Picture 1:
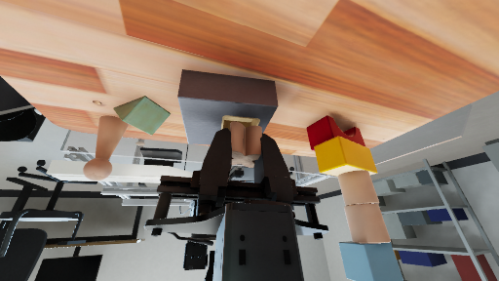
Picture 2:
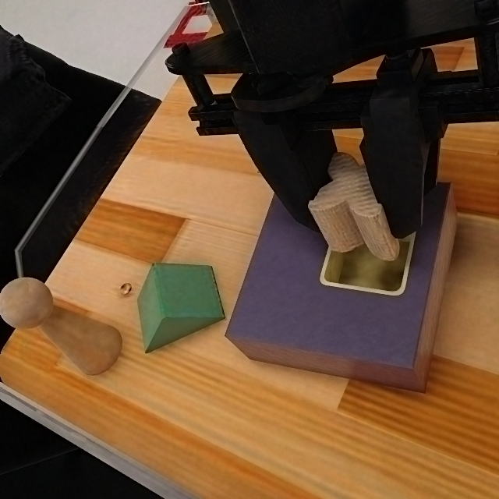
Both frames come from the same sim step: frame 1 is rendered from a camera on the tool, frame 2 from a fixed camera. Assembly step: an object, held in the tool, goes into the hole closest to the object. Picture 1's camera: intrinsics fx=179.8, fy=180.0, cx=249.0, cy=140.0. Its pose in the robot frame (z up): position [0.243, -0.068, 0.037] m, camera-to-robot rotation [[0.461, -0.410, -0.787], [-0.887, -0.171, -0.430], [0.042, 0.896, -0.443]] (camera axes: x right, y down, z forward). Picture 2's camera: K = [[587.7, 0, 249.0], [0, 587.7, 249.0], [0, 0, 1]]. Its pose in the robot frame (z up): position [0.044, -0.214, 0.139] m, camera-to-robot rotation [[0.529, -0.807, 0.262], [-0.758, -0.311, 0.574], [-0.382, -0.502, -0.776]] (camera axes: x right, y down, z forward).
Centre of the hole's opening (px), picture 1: (239, 127)
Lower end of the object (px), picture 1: (243, 132)
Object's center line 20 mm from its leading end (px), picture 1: (243, 154)
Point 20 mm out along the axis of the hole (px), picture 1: (240, 148)
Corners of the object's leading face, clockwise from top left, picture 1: (231, 120), (263, 126), (253, 142), (225, 138)
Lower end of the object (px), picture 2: (372, 227)
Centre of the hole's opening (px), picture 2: (368, 252)
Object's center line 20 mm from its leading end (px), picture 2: (356, 190)
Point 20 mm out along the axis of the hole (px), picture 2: (355, 222)
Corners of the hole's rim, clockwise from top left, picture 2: (340, 216), (415, 220), (399, 292), (321, 283)
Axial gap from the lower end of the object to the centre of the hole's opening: 0.82 cm
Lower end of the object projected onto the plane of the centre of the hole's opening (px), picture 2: (377, 239)
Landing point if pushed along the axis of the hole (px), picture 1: (243, 123)
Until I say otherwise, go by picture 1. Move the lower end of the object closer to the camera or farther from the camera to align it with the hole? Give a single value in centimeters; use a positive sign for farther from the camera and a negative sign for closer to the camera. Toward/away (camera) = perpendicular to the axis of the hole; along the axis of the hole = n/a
0.52
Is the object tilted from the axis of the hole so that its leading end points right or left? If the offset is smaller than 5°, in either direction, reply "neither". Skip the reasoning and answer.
neither
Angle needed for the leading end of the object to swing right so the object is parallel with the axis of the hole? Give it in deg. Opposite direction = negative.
-2
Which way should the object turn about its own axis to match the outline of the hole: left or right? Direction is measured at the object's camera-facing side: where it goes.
Left
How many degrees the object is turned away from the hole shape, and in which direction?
5° clockwise
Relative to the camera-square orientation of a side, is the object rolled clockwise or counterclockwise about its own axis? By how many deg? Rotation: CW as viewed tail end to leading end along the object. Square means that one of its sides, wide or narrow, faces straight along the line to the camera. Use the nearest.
Clockwise, 14°
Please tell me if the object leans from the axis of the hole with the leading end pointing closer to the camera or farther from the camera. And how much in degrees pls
Farther, 4°
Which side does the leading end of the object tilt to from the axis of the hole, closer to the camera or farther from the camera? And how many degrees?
Farther, 4°
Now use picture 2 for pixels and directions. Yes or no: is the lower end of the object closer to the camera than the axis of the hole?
No
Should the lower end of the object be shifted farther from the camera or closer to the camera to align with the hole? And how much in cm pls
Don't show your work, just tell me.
Closer, 0.37 cm
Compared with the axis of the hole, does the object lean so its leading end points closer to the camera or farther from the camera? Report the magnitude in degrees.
Closer, 5°
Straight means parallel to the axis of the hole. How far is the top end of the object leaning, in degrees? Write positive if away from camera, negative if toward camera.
+5°
